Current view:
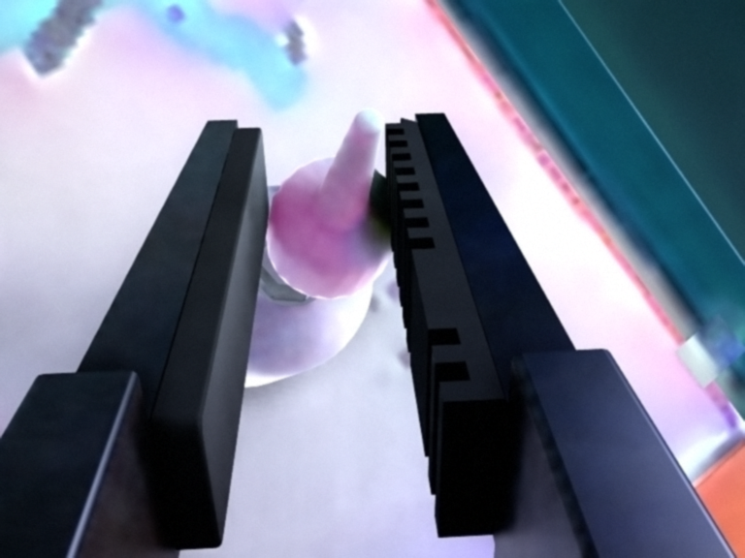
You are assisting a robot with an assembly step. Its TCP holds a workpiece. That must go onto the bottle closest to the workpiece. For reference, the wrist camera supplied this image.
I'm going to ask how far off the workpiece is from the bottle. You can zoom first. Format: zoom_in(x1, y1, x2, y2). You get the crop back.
zoom_in(120, 70, 460, 410)
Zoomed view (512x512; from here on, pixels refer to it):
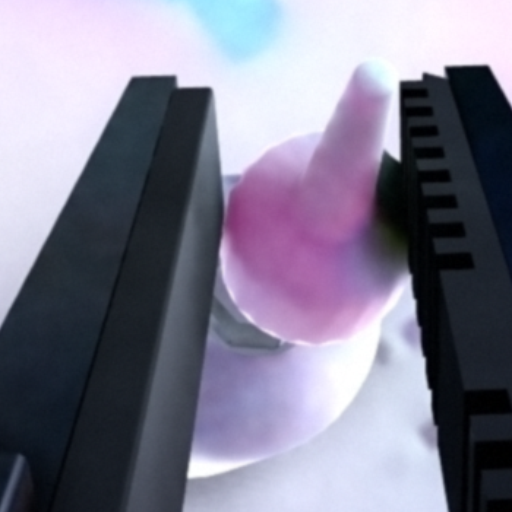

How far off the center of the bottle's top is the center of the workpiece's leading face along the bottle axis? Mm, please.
Unclear when looking along the axis: probably 6 to 19 mm. A look from the side would help.

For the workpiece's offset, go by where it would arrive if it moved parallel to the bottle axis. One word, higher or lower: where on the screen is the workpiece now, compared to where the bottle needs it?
lower

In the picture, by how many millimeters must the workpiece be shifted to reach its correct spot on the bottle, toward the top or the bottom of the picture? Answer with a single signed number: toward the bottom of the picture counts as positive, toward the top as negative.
-1.0 mm

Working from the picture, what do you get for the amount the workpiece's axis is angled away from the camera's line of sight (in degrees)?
20 deg

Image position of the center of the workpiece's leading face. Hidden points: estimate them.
[312, 258]

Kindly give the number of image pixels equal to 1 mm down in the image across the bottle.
9.7

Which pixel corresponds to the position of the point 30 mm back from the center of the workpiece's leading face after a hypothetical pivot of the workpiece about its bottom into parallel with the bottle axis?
[368, 148]

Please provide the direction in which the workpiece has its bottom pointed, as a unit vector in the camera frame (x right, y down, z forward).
[-0.15, 0.28, 0.95]

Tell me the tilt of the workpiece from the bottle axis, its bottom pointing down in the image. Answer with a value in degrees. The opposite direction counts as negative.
5

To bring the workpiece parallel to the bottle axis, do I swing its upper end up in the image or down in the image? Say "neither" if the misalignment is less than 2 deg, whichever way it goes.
Down

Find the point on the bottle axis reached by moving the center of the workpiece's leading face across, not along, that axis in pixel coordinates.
[271, 245]

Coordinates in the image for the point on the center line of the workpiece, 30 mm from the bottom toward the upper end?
[357, 108]

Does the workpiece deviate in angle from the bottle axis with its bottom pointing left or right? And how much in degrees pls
Right, 1 deg

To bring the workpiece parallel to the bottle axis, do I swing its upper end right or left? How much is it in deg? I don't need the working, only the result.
Right, 1 deg

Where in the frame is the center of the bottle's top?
[260, 279]

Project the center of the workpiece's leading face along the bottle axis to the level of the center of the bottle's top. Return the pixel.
[295, 290]
